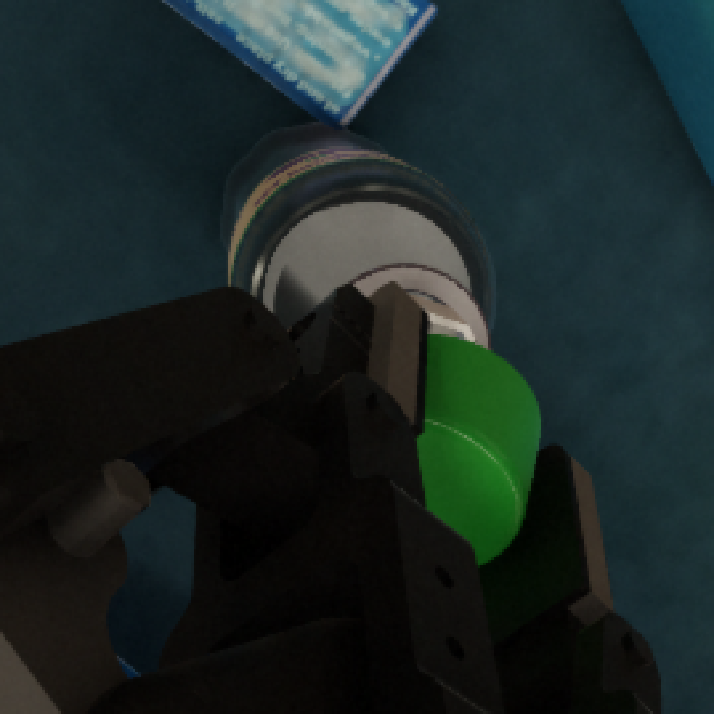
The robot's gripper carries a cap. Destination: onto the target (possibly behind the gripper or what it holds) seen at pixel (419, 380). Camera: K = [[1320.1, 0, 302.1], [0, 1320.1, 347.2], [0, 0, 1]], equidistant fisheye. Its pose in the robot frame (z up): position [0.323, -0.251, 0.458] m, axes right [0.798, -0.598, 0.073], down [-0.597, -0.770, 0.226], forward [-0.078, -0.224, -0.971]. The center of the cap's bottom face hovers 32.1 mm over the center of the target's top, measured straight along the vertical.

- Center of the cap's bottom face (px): [440, 418]
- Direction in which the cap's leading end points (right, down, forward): [0.26, -0.57, 0.78]
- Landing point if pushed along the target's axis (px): [408, 367]
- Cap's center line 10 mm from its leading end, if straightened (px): [452, 437]

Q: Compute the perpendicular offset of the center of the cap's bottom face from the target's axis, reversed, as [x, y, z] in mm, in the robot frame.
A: [0.2, -3.2, 0.0]

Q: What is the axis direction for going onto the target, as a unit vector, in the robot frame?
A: [0.00, 0.00, -1.00]

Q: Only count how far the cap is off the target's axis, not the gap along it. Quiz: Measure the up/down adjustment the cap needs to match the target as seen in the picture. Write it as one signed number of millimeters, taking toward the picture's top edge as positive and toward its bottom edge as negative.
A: -2.4 mm

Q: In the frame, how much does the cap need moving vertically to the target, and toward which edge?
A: 2.4 mm, toward the bottom edge

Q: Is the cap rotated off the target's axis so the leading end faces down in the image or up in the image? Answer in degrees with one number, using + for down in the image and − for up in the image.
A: -22

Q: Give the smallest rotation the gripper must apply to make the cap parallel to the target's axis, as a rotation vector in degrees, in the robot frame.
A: [-6, 29, 0]

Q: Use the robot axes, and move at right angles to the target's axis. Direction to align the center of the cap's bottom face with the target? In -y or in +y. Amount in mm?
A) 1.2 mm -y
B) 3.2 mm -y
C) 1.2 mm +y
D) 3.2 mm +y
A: B

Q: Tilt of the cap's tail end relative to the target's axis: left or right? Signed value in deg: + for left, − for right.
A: 19

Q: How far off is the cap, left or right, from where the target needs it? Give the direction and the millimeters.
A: 2.1 mm left

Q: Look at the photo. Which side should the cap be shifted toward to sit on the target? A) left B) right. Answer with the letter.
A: B
